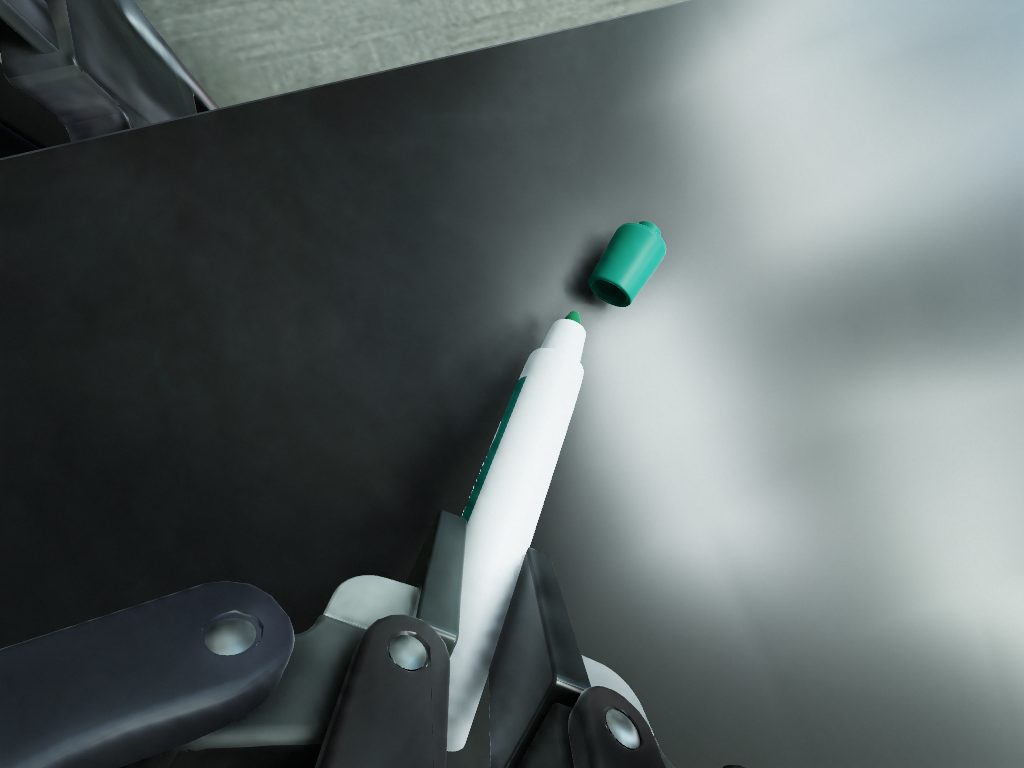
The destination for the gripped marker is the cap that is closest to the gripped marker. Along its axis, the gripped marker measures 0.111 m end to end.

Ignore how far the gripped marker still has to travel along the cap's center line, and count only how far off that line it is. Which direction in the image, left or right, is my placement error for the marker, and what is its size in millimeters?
Left, 5 mm
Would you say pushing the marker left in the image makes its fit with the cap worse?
Yes
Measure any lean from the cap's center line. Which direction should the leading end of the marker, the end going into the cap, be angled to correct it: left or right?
right
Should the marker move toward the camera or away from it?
away
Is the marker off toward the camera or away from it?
toward
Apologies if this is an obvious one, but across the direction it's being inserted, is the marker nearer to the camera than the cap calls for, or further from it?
nearer
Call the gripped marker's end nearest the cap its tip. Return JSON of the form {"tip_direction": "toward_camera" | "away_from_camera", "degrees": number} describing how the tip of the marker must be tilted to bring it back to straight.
{"tip_direction": "toward_camera", "degrees": 19}
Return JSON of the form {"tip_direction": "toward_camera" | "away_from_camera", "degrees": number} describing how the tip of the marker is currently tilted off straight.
{"tip_direction": "away_from_camera", "degrees": 19}
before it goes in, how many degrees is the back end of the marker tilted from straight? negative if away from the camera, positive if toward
+19°
